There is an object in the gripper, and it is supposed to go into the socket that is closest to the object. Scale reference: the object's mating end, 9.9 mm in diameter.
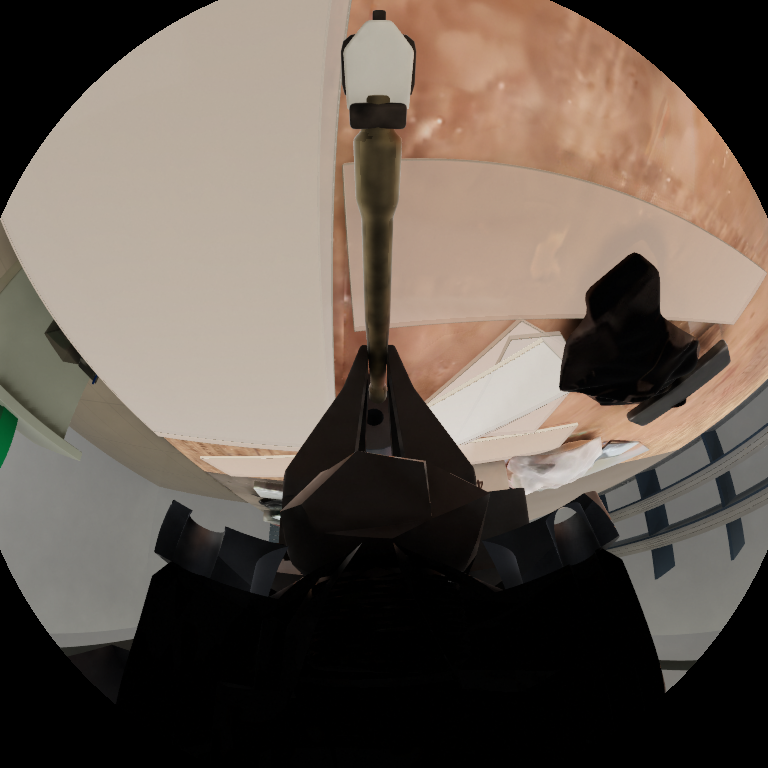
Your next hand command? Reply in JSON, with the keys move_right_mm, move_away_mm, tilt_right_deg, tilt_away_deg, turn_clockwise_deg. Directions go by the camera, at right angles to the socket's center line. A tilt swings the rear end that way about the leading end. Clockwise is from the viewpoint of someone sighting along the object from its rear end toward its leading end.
{"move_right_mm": -2.3, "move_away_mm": -2.6, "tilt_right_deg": 1, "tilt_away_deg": 4, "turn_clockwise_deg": 0}
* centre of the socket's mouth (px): (373, 417)
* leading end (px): (377, 396)
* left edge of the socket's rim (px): (364, 416)
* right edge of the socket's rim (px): (383, 417)
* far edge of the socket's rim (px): (374, 408)
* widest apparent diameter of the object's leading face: 17 px
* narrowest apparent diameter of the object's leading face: 15 px
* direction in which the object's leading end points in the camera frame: [-0.02, 0.51, 0.86]
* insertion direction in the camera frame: [-0.03, 0.57, 0.82]
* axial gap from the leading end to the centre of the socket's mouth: 20.0 mm
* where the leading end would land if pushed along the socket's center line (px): (377, 413)
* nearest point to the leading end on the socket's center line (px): (373, 400)
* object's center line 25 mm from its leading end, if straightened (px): (378, 370)
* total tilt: 4.2°
